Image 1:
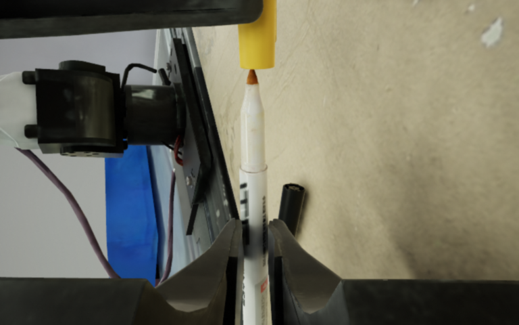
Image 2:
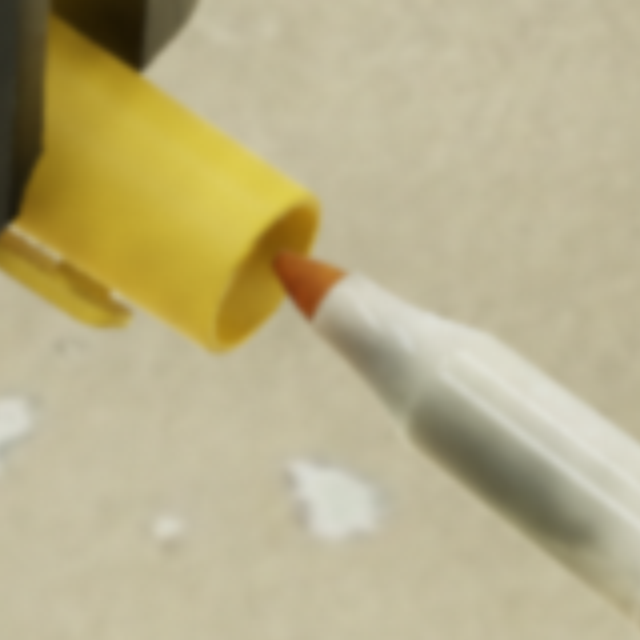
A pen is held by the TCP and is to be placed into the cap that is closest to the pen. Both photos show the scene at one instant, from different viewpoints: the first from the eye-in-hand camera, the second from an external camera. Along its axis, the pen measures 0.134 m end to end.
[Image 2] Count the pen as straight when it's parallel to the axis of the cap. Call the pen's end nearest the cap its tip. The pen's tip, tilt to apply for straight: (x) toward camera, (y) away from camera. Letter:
x

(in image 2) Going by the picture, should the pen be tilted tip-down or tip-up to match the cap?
tip-down

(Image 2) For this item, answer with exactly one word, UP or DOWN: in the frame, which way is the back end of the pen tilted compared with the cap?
DOWN

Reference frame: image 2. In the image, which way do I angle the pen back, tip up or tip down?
Tip down

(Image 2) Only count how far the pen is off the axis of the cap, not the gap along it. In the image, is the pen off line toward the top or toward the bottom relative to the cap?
Toward the top

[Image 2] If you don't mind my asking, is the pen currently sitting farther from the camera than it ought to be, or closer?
closer
